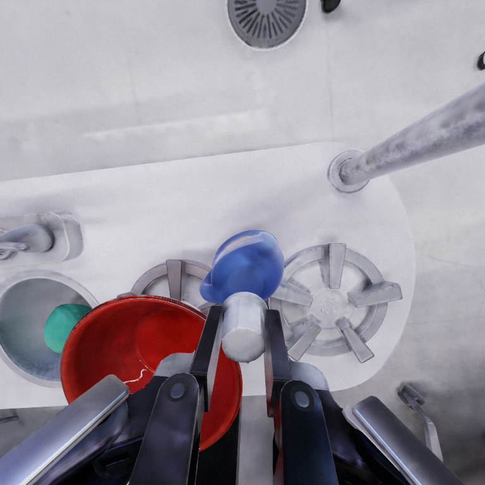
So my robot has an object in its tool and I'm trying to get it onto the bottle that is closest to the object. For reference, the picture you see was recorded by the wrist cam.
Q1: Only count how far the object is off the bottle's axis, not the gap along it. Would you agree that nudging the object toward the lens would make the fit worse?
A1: No
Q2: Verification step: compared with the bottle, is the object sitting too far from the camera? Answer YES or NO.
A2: YES
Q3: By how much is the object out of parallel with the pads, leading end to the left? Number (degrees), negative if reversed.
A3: 1
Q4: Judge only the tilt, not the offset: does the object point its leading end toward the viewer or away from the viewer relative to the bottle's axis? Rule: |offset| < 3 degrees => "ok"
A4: toward
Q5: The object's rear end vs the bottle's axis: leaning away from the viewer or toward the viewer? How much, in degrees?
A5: 8 degrees away
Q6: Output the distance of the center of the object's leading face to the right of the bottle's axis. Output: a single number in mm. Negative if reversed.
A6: 1
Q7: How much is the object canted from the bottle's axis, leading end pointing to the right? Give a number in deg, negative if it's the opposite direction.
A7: -1
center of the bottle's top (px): (244, 285)
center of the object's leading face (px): (244, 312)
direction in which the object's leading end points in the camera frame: [0.03, -0.28, 0.96]
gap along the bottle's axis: 18 mm
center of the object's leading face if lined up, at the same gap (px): (243, 297)
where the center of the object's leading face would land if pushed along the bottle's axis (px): (245, 298)
